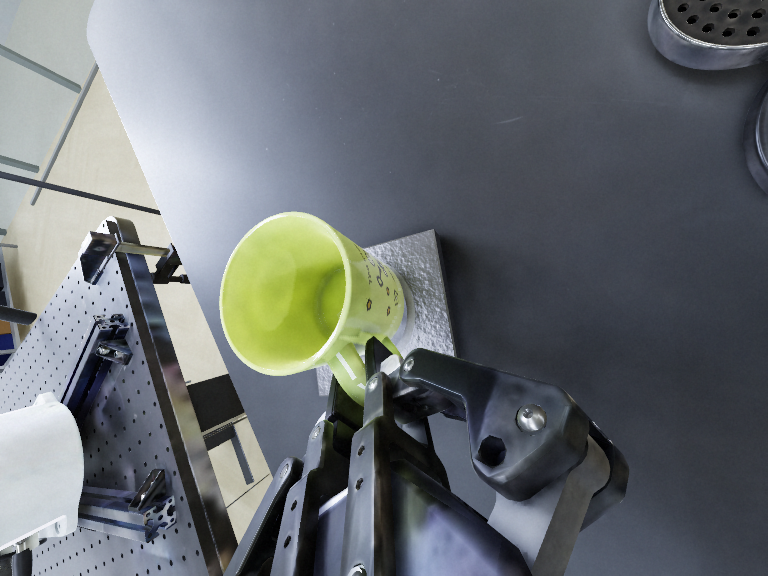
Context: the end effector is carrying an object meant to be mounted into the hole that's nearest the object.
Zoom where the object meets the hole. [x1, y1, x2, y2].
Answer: [210, 170, 440, 400]
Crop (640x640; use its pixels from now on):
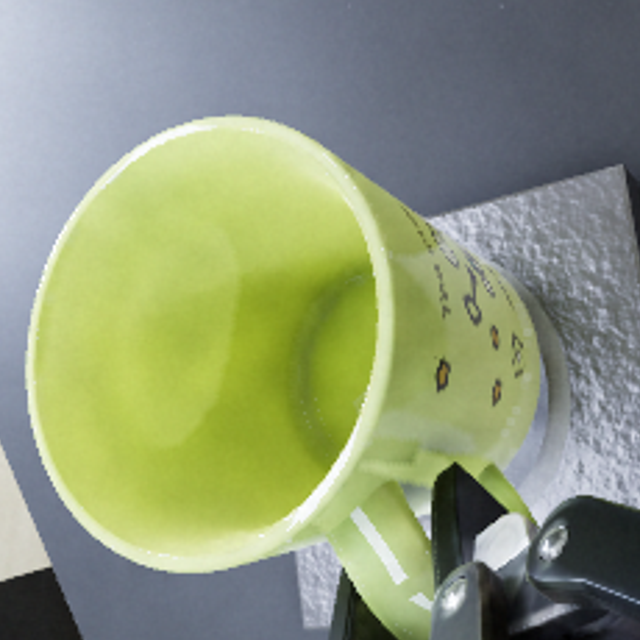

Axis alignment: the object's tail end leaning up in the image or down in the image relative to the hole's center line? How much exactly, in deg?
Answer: up, 6°

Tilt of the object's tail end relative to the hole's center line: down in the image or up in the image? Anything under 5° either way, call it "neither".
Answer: up

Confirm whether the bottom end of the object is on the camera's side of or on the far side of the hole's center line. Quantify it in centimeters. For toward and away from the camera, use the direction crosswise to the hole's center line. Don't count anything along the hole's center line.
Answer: camera's side, 0.14 cm

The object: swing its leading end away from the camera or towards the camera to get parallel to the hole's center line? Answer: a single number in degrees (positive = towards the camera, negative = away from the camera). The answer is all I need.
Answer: 3

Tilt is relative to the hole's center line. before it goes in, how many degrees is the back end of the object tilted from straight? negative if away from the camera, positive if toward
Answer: +3°

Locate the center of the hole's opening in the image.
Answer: (422, 397)

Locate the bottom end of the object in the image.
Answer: (413, 374)

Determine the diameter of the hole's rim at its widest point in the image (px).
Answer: 264 px

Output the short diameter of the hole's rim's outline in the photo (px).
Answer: 233 px

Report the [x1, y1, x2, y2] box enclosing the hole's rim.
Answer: [314, 266, 547, 530]

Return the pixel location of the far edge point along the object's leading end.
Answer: (299, 385)

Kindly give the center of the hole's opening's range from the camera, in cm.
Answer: 23.0 cm

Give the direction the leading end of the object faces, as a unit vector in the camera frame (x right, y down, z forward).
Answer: [0.35, 0.14, 0.93]

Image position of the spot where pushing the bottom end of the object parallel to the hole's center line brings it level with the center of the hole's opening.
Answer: (424, 374)

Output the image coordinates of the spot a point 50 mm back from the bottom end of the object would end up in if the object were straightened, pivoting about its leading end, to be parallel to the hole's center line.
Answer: (315, 380)
